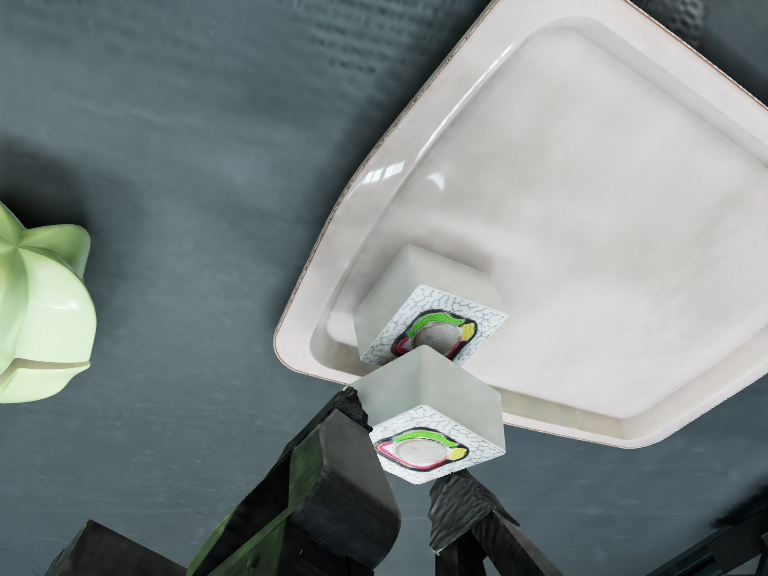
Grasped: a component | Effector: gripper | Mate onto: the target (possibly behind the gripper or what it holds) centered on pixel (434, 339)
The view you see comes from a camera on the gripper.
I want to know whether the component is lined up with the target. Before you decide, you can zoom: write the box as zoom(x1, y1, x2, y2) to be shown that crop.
zoom(230, 210, 580, 560)
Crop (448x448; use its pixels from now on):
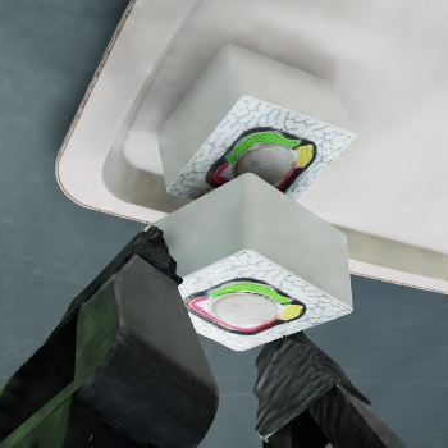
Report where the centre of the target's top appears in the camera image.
(262, 165)
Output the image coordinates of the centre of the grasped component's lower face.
(244, 230)
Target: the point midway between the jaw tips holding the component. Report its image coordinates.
(214, 281)
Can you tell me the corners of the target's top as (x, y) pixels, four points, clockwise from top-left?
(243, 95), (361, 136), (276, 224), (163, 195)
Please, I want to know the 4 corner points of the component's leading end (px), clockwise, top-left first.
(141, 226), (249, 167), (349, 233), (240, 280)
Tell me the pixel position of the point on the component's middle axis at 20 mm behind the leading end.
(243, 303)
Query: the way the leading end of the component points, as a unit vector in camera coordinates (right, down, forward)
[0.06, -0.74, 0.67]
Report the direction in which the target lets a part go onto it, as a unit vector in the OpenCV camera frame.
[-0.18, -0.67, 0.72]
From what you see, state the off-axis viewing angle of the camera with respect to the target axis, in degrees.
50°
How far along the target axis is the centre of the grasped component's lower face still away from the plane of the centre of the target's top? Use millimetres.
11.0 mm
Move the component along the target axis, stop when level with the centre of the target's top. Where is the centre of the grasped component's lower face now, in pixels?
(235, 196)
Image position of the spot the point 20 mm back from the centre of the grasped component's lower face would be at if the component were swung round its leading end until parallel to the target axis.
(263, 298)
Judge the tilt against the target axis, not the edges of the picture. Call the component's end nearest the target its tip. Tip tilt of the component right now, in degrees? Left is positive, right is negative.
-14°
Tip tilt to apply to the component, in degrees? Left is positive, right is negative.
+14°
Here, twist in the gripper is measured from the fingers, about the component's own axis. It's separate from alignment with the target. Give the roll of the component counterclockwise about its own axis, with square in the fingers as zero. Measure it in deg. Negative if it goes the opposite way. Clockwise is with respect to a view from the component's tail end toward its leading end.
-5
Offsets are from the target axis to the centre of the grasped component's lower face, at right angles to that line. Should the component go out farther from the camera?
No
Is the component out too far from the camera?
Yes
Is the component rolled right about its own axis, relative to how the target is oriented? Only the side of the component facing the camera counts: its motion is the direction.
yes
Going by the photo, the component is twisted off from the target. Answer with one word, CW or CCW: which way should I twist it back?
CCW
